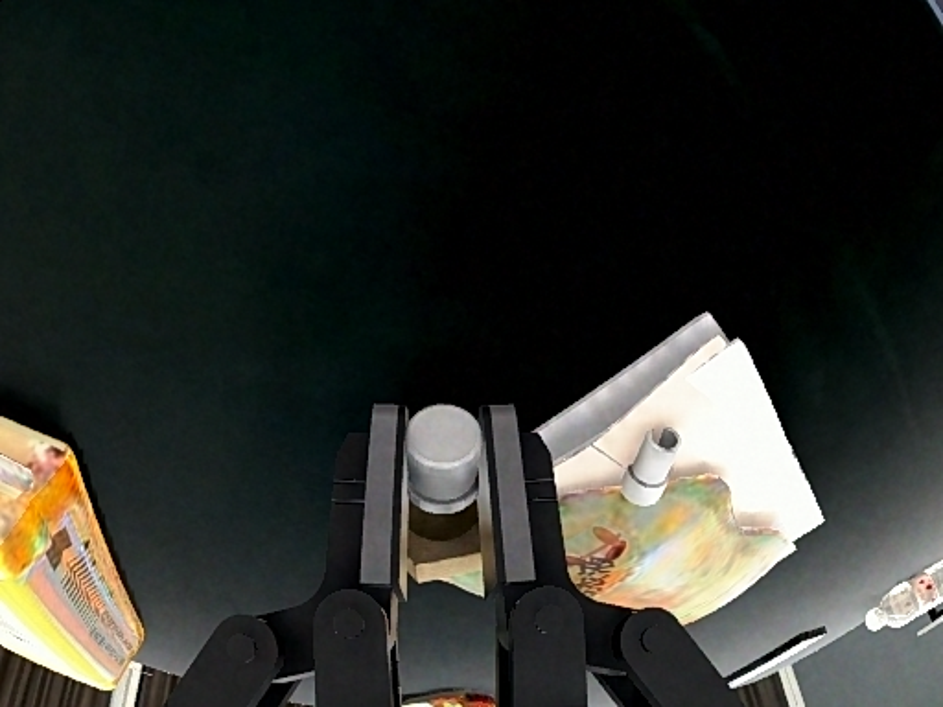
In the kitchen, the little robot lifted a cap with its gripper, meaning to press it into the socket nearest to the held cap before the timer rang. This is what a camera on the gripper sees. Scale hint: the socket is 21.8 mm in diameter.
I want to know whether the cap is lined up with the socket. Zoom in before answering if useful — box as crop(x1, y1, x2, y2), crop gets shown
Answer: crop(340, 380, 540, 580)
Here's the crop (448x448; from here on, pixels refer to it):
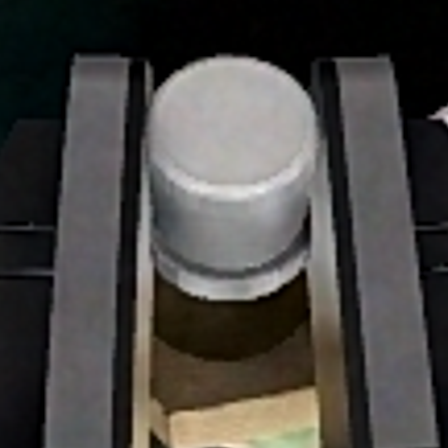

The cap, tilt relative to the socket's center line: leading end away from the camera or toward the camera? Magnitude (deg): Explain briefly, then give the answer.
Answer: Leading end at (228, 220)
10 mm back along its center line: (229, 172)
If it were straight, that would be at (230, 181)
The difference has a component of 9.5 px away from the camera
At about 9.66 px/mm, that's 9.5 / 9.66 = 1.0 mm
Its back end leans asin(1.0 / 10) = 6° that way, so its leading end points toward the camera
Answer: Toward, 6 degrees

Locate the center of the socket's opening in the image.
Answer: (222, 268)

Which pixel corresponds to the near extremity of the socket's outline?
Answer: (216, 362)

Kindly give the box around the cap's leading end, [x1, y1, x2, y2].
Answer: [137, 144, 318, 302]

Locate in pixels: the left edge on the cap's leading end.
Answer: (137, 214)

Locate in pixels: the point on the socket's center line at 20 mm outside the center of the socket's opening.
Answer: (226, 202)

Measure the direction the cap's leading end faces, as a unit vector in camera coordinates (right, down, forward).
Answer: [-0.07, 0.67, 0.74]

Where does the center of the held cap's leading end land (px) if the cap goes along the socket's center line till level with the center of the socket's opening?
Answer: (225, 266)
